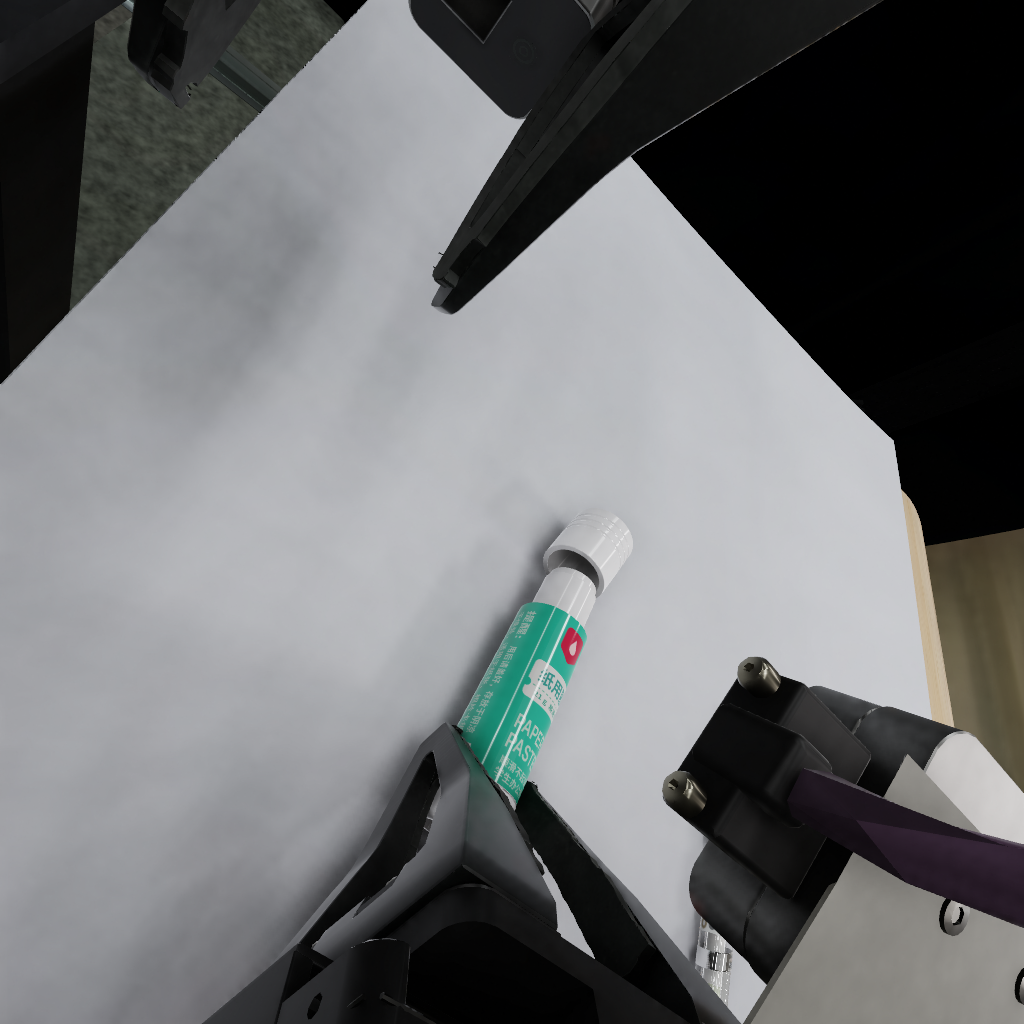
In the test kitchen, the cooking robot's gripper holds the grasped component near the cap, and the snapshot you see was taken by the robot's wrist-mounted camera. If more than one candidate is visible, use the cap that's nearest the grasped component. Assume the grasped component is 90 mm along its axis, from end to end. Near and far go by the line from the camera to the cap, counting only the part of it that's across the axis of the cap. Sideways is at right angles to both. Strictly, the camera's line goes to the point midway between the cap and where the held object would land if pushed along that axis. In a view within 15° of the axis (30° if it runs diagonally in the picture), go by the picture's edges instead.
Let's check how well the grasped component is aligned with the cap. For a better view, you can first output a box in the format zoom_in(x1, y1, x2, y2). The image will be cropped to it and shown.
zoom_in(390, 490, 650, 750)
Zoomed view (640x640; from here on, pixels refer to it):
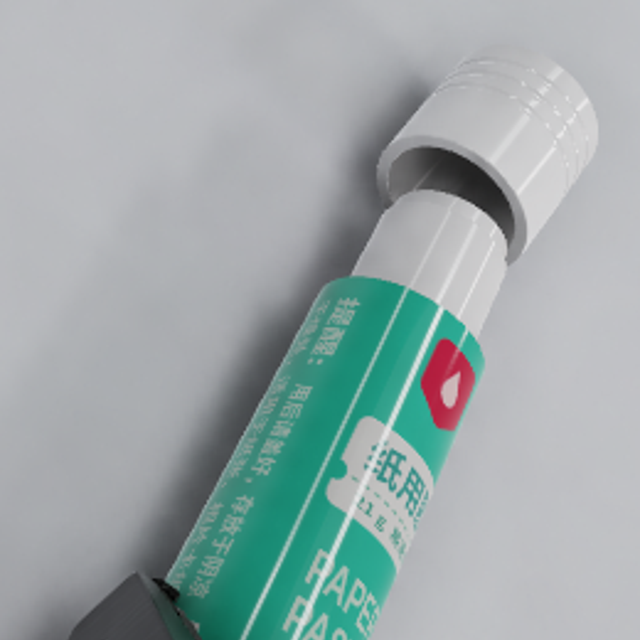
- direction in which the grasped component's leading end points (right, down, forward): [0.42, -0.67, 0.61]
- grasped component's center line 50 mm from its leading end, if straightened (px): [257, 479]
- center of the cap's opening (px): [449, 205]
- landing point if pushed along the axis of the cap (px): [461, 216]

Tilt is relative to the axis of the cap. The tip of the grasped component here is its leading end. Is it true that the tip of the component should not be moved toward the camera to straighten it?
Yes
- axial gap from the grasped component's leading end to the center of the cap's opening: 3.5 mm
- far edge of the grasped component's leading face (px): [428, 256]
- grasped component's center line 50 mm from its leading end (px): [305, 531]

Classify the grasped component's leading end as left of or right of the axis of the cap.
right

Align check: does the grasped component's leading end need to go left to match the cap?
yes
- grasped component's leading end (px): [449, 231]

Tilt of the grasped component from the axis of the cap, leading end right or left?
left
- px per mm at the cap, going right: 6.9
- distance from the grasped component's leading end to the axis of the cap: 2.3 mm
